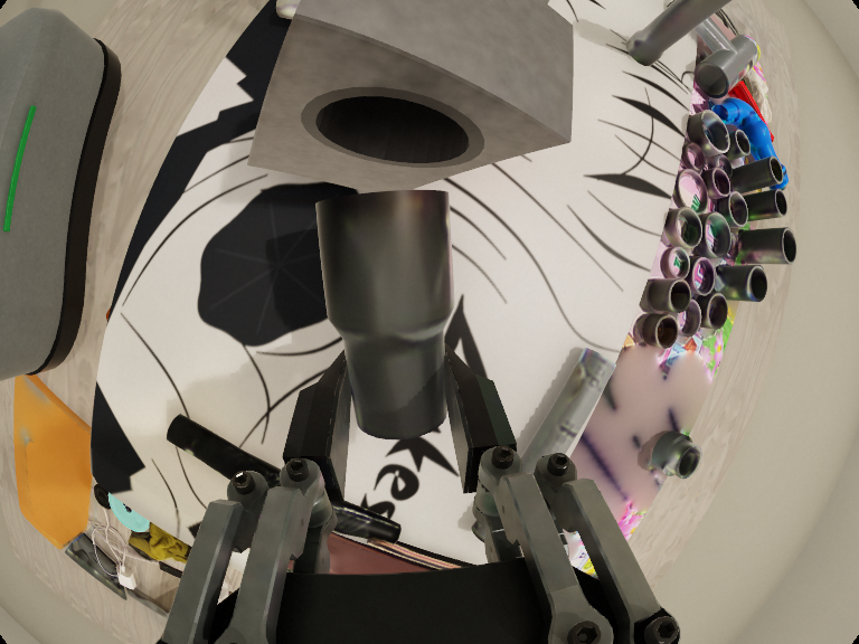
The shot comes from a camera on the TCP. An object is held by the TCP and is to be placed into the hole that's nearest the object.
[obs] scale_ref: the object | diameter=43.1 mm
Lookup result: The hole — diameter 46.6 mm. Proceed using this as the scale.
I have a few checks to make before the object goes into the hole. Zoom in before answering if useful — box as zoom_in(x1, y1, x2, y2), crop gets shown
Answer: zoom_in(180, 10, 640, 470)
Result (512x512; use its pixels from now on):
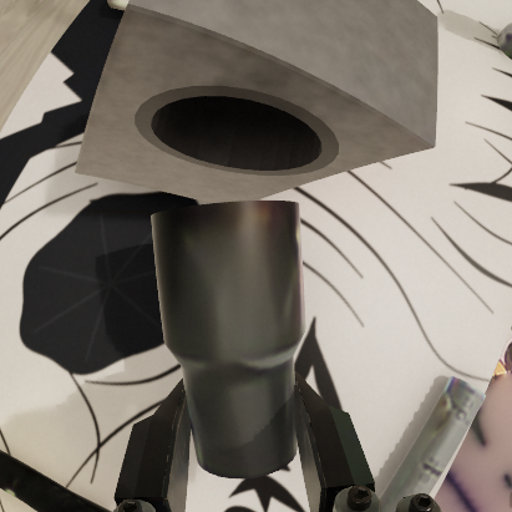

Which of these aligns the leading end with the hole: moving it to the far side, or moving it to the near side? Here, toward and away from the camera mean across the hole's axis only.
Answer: Near side

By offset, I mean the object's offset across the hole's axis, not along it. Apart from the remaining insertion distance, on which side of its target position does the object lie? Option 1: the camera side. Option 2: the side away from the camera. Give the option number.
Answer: 2

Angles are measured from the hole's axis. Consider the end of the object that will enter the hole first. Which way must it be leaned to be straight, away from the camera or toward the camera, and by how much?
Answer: Away from the camera, 9.4°

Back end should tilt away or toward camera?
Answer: toward
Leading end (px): [225, 209]
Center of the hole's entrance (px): [235, 139]
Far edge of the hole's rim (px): [230, 167]
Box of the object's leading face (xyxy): [151, 200, 299, 217]
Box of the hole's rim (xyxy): [151, 96, 321, 170]
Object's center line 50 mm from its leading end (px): [238, 372]
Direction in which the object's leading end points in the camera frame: [-0.06, -0.96, -0.27]
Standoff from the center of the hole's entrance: 17 mm
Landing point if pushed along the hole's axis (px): [235, 156]
